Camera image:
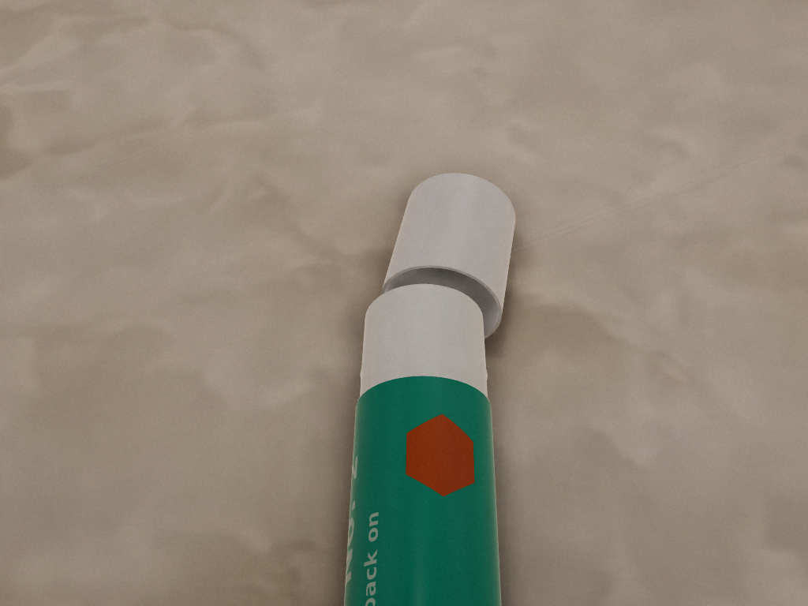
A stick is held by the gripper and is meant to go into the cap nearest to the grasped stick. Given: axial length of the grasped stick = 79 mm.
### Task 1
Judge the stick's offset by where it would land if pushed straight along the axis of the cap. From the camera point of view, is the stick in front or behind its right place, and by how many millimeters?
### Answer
In front, 3 mm
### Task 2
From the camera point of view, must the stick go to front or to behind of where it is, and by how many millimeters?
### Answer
To behind, 3 mm
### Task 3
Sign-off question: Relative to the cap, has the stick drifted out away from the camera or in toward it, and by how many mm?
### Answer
In toward the camera, 3 mm
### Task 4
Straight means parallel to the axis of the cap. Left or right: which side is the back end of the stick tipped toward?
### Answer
Right
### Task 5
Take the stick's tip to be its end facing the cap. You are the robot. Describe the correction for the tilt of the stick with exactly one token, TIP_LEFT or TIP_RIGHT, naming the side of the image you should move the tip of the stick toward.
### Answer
TIP_RIGHT
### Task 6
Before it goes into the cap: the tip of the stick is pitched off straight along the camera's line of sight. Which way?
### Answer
Toward the lens
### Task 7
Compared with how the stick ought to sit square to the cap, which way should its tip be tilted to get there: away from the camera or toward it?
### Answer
Away from the camera
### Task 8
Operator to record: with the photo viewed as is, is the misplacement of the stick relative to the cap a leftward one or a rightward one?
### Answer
Leftward
